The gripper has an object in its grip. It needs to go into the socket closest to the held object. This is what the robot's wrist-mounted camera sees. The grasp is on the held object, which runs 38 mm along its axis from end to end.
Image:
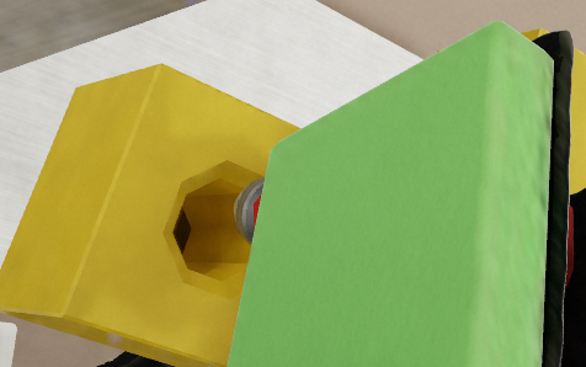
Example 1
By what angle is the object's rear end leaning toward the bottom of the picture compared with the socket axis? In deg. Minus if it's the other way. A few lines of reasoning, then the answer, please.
Leading end at (251,207)
10 mm back along its center line: (300,220)
If it were straight, that would be at (306,204)
The difference has a component of 16.0 px toward the bottom of the picture
At about 11.43 px/mm, that's 16.0 / 11.43 = 1.4 mm
Its rear end leans asin(1.4 / 10) = 8° that way, so its leading end points toward the top of the picture
So: 8
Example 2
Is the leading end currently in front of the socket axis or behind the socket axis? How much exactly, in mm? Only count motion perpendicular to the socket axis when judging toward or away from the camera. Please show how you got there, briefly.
Leading end at (251,207), socket at (228,229)
Gap along the axis ≈ 0.8 mm
Pushed straight in, it lands at (247,207)
Its miss has a component of 18.9 px away from the viewer
Scale that way ≈ 9.61 px/mm
Offset = 18.9 / 9.61 = 2.0 mm
So: behind, 2.0 mm
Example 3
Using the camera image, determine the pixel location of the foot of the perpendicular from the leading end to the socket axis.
(232,229)
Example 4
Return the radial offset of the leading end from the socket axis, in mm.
2.8 mm
